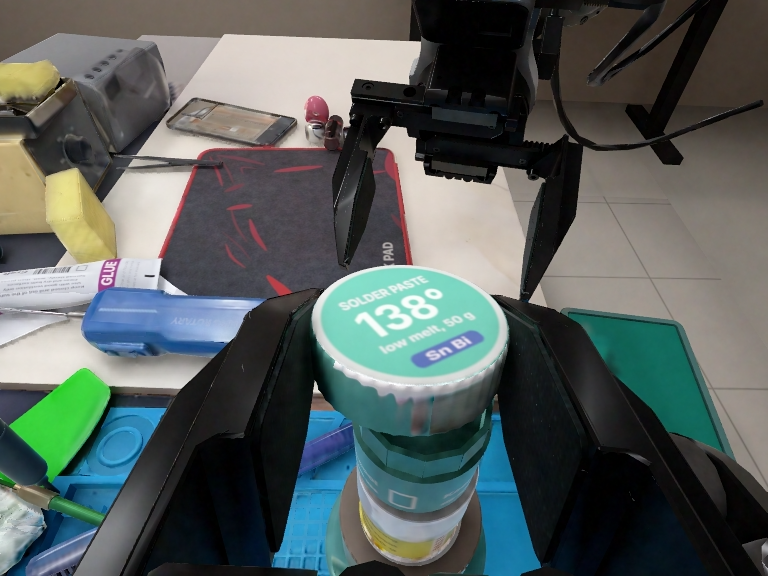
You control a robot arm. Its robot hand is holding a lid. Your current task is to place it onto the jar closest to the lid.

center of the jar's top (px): (424, 393)
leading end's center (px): (405, 361)
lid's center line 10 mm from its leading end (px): (409, 323)
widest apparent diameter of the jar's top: 139 px
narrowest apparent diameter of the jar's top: 120 px
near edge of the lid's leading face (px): (392, 436)
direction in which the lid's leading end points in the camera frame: [-0.04, 0.83, 0.56]
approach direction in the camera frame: [-0.02, 0.69, 0.72]
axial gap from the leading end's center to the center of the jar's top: 16.1 mm
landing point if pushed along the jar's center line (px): (401, 401)

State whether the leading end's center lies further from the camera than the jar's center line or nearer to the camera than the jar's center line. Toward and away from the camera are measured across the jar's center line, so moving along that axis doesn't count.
nearer

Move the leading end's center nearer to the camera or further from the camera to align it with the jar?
further

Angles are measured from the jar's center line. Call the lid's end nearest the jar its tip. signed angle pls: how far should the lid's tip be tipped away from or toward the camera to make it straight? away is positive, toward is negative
+12°

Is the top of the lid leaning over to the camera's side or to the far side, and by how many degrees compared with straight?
To the far side, 12 degrees.
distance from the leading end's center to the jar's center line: 5.9 mm
